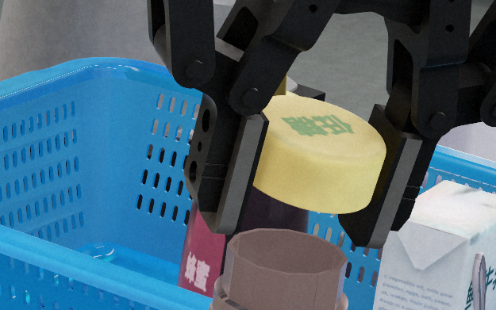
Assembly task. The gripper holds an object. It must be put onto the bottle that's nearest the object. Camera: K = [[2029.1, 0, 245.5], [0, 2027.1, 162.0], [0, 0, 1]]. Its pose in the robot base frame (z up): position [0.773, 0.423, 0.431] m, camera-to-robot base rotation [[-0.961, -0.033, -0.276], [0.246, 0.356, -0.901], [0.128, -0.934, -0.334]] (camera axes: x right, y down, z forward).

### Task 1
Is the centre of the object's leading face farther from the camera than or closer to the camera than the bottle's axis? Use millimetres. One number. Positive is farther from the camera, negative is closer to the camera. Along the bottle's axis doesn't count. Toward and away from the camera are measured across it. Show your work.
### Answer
Lower end at (303, 177), bottle at (287, 251)
Gap along the axis ≈ 21.9 mm
Pushed straight on, it lands at (292, 248)
Its miss has a component of 3.3 px farther from the camera
Scale that way ≈ 1.29 px/mm
Offset = 3.3 / 1.29 = 2.6 mm
Final answer: +2.6
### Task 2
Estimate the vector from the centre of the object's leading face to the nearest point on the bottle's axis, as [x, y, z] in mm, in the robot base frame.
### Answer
[2.1, 2.0, 0.0]
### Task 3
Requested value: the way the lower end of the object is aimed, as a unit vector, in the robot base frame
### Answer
[0.12, -0.13, -0.98]
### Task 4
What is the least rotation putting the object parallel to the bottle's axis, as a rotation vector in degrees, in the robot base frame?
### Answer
[8, 7, 0]
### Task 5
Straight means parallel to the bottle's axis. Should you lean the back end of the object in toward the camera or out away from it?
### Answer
away
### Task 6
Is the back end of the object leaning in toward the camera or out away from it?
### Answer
toward
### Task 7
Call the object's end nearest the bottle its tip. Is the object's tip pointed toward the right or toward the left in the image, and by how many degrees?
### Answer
Toward the left, 9°
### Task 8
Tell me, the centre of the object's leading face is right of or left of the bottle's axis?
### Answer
Right
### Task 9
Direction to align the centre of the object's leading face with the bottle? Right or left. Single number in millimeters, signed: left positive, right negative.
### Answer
+1.3
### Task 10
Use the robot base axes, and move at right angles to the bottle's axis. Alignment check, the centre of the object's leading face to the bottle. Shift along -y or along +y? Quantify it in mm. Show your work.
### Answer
Move right ≈ -1.3 mm, along [-0.95, 0.32, 0.00]
Move farther from the camera ≈ -2.5 mm, along [-0.32, -0.95, 0.00]
y: -1.3 × 0.32 + -2.5 × -0.95 = 2.0 mm
Final answer: +y, 2.0 mm
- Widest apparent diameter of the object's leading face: 142 px
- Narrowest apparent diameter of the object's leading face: 59 px
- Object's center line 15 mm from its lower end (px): (318, 131)
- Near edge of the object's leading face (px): (297, 208)
